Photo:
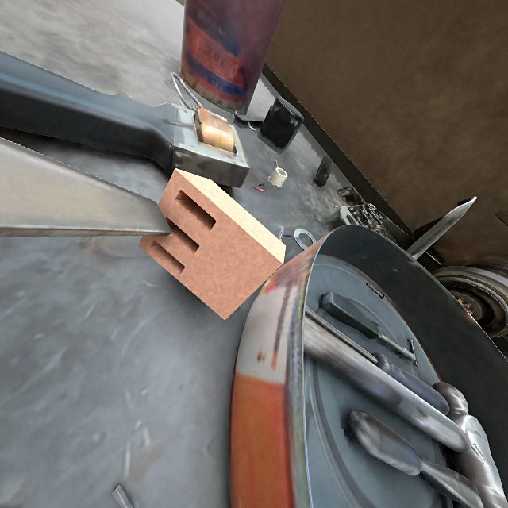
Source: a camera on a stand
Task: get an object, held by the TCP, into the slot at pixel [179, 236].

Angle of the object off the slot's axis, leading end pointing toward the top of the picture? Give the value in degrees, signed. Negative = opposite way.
-10
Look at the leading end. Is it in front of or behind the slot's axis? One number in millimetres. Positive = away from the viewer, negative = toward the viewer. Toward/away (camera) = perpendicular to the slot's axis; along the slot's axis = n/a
5.3
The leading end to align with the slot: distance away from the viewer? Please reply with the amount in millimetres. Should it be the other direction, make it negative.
-5.3
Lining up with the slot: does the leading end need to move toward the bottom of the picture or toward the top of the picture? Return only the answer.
Down
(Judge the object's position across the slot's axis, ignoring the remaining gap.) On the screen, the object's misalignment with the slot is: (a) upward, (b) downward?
(a) upward
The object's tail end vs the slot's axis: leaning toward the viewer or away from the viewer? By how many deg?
Toward, 12°
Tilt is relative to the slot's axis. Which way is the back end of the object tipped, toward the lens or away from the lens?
Toward the lens
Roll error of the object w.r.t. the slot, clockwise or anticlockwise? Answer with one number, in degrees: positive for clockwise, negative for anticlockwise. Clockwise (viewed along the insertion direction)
21
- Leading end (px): [160, 218]
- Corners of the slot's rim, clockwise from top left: [166, 216], [199, 245], [193, 255], [160, 227]
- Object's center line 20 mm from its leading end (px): [121, 210]
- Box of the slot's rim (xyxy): [160, 216, 199, 255]
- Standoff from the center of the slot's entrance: 2.5 mm
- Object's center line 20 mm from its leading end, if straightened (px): [115, 223]
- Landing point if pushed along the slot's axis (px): [165, 218]
